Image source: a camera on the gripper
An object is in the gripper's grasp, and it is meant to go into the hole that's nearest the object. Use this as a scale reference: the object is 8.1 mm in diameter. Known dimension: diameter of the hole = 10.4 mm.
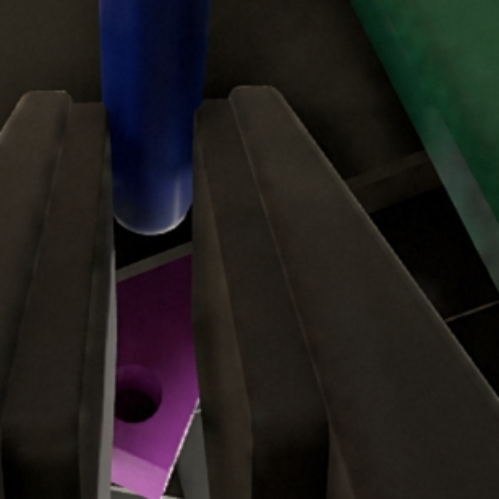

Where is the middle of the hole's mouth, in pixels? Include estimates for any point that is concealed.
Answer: [133, 393]
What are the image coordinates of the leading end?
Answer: [148, 209]
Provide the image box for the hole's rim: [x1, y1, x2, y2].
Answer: [104, 364, 162, 423]
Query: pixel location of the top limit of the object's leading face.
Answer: [148, 178]
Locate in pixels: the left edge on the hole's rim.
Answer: [103, 393]
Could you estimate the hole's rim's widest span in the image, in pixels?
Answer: 59
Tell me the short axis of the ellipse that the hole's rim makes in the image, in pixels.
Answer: 58
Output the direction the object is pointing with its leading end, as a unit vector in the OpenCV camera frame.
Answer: [-0.02, 0.66, 0.75]
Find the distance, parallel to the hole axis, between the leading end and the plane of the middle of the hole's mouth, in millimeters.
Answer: Can't tell exactly from nearly end-on: roughly 75 to 92 mm. A side view would settle it.
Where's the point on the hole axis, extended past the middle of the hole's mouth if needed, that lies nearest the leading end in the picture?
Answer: [154, 171]
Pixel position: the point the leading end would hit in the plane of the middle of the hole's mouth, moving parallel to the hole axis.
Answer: [130, 417]
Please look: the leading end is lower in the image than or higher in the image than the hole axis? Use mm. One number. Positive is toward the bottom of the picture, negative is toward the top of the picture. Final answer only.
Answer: 4.2
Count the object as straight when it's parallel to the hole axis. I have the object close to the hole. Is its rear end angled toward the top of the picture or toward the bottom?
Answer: Top
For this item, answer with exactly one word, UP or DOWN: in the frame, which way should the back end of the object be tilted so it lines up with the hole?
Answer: DOWN
